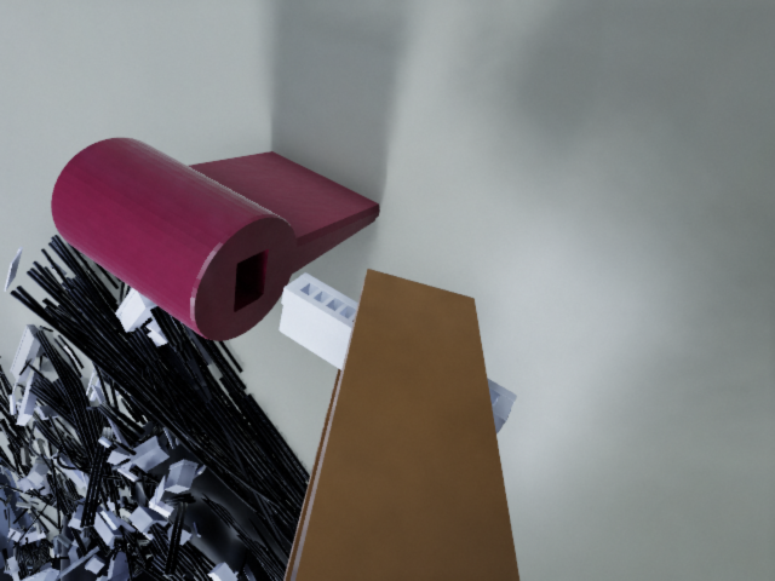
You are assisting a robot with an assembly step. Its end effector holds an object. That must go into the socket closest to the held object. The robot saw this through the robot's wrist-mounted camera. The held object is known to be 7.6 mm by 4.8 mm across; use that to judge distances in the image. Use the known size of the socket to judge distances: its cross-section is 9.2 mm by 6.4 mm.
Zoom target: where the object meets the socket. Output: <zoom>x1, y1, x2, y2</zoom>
<zoom>160, 170, 360, 370</zoom>
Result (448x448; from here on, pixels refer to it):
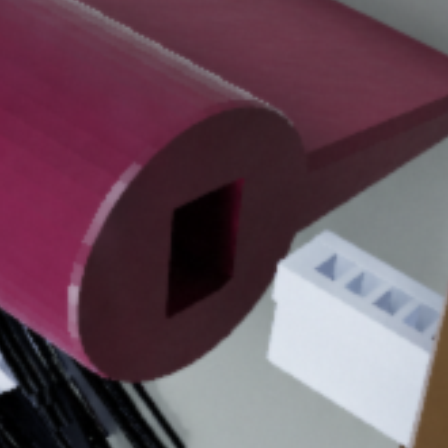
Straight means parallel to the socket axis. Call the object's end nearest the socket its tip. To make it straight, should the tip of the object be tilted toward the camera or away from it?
The tip should be tilted 3.1° away from the camera.
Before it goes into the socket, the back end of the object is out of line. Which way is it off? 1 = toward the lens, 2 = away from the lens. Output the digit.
2
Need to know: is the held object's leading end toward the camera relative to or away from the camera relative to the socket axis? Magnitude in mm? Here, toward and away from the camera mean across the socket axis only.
4.8 mm toward
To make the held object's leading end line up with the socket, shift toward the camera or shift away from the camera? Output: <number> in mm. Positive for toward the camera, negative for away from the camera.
-4.8
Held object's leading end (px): [293, 292]
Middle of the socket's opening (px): [204, 248]
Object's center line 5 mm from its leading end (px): [360, 333]
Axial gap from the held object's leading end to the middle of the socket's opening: 9.9 mm
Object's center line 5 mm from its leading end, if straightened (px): [358, 332]
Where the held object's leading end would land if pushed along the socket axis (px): [173, 219]
